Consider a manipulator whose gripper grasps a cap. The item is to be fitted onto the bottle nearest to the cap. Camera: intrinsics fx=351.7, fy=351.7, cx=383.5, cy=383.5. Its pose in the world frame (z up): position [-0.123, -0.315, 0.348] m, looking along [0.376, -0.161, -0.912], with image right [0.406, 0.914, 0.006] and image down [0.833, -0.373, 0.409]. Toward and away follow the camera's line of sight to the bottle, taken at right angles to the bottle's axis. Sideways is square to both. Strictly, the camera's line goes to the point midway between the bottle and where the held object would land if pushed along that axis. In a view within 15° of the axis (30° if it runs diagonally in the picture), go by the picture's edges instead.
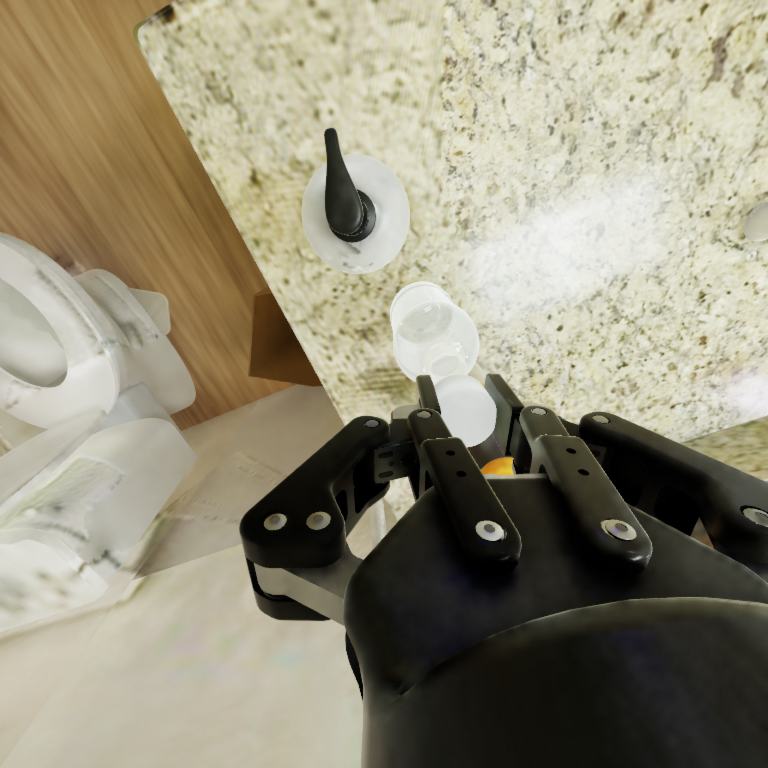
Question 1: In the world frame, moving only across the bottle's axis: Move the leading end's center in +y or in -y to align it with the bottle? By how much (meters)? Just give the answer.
+y, 0.0022 m
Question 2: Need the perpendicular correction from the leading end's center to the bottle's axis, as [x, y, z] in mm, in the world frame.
[1.3, 2.2, 0.0]
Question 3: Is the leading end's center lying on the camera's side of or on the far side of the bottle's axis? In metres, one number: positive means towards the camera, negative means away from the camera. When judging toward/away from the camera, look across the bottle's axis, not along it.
+0.0013
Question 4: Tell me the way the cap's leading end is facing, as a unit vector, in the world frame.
[0.07, -0.03, -1.00]
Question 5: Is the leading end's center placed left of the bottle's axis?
yes
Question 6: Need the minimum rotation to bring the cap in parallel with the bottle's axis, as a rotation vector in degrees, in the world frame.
[1, 4, 0]
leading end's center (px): [456, 403]
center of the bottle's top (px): [447, 371]
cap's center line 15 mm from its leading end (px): [463, 416]
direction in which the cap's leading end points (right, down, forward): [0.00, -0.34, 0.94]
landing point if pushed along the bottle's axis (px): [443, 370]
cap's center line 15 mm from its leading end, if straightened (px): [463, 418]
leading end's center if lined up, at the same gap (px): [462, 403]
